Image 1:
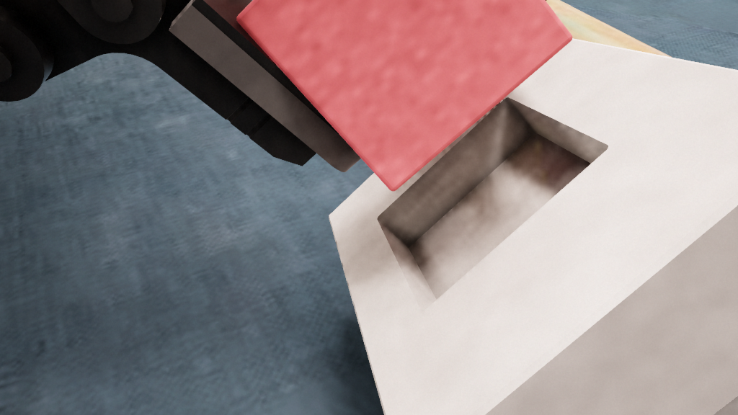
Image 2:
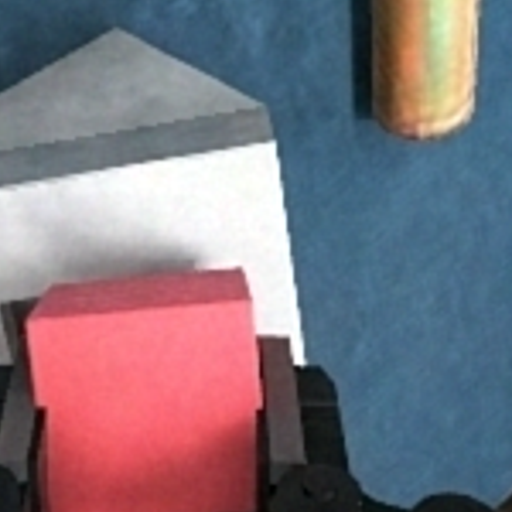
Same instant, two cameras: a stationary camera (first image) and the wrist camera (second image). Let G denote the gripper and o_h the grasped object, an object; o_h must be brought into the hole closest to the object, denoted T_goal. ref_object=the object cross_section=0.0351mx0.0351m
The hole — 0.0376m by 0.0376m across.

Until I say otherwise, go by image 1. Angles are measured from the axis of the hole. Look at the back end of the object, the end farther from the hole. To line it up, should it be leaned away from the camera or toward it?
Toward it

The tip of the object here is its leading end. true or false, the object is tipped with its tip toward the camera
true

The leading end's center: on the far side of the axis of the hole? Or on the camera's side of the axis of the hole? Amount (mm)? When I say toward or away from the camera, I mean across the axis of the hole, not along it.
far side, 5.7 mm

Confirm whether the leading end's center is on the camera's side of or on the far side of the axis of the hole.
far side

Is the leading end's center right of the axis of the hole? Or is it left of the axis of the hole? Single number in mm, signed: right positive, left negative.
+8.7

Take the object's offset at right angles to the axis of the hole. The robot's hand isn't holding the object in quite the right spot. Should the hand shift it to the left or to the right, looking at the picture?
It should shift it to the left.

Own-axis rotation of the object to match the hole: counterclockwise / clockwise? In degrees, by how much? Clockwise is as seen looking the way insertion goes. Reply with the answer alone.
counterclockwise, 4°

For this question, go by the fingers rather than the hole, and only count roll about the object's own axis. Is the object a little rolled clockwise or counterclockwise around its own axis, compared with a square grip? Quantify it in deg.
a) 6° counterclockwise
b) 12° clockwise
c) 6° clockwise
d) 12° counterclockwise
a

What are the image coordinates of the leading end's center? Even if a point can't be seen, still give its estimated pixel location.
(464, 108)

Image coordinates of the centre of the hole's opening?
(470, 189)

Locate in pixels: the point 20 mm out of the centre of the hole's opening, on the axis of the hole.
(400, 112)

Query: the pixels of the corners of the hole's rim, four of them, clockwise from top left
(376, 217), (507, 96), (610, 146), (422, 312)

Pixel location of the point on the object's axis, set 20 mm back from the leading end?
(391, 21)

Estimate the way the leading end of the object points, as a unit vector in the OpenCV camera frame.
[0.67, 0.72, 0.19]

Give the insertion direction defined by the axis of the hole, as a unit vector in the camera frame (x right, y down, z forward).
[0.67, 0.63, 0.39]

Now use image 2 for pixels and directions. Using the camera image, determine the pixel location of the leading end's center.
(155, 370)

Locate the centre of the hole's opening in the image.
(114, 377)

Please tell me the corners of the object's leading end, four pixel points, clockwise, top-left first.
(48, 284), (243, 266), (259, 454), (70, 471)

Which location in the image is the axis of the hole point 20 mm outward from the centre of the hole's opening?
(109, 426)

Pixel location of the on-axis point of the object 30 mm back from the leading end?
(150, 411)

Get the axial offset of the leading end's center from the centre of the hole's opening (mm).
10.4 mm

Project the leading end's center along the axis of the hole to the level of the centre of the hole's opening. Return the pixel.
(156, 347)

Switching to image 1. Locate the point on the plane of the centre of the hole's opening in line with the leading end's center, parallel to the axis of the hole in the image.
(497, 147)

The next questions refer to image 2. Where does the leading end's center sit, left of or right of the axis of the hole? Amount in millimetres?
right, 7.5 mm

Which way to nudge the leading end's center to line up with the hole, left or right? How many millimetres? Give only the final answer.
left, 7.5 mm
